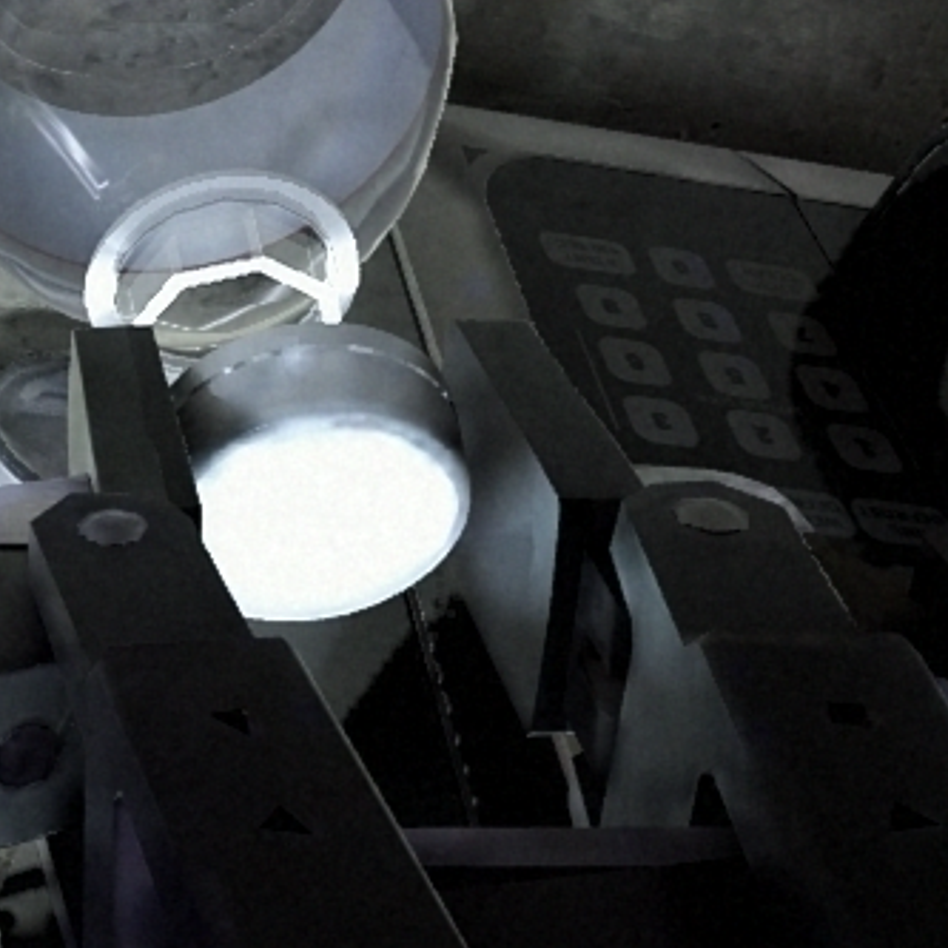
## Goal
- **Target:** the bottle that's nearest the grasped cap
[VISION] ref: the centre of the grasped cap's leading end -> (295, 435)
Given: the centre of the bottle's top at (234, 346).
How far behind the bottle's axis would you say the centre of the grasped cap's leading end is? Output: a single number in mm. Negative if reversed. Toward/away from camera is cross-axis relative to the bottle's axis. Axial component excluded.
-6
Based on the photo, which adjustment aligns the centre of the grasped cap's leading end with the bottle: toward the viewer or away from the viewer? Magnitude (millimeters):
away, 6 mm
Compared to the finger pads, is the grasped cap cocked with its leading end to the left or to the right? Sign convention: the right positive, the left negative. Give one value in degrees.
-1
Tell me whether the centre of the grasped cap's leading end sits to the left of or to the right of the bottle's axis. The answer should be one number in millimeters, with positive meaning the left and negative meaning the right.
-4
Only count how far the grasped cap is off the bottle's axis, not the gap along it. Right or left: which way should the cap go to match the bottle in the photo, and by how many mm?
Left, 4 mm
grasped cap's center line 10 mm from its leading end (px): (313, 514)
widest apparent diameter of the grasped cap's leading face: 315 px
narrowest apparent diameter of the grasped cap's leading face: 212 px
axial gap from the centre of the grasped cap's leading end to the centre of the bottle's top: 20 mm
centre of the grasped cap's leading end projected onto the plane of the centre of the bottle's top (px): (261, 292)
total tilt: 1 degree
